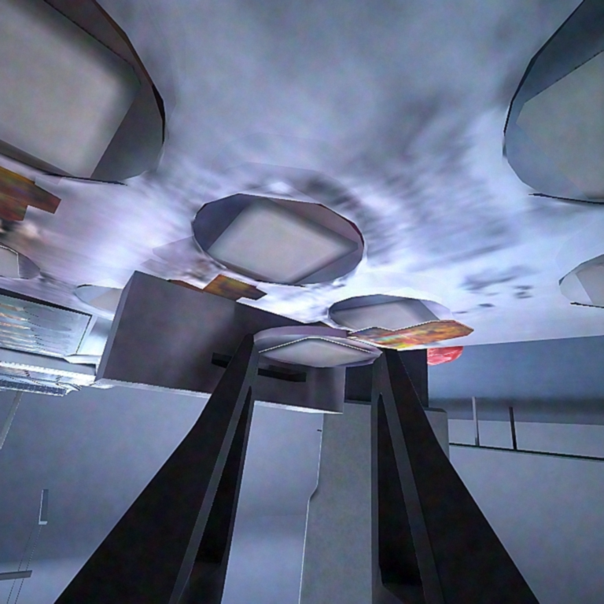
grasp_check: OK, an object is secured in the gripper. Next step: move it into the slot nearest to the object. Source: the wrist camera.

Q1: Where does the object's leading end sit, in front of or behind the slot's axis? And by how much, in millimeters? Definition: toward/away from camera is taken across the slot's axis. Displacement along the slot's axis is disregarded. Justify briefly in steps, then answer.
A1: Leading end at (283,358), slot at (262,369)
Gap along the axis ≈ 1.7 mm
Pushed straight in, it lands at (280,359)
Its miss has a component of 19.1 px away from the viewer
Scale that way ≈ 2.37 px/mm
Offset = 19.1 / 2.37 = 8.1 mm
So: 8.1 mm behind
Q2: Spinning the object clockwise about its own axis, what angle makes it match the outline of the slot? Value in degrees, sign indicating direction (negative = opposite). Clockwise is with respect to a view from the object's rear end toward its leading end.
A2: 0
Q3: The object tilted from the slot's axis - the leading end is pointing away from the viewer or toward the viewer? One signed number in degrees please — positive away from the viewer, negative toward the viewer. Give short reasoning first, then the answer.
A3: If it were straight, the object would be seen about 33° from end-on
It's seen about 31° from end-on
Its rear end leans 33 - 31 = 2° toward the viewer, so its leading end points away from the viewer
So: 2
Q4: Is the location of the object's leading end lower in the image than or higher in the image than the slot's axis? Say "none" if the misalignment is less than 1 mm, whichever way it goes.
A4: higher
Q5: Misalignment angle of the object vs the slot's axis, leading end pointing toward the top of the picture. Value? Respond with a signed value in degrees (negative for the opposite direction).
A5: 0
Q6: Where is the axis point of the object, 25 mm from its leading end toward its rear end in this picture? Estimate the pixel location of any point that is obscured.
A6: (324,350)
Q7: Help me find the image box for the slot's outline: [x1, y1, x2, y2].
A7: [211, 352, 306, 382]
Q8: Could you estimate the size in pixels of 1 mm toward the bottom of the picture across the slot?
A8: 2.9
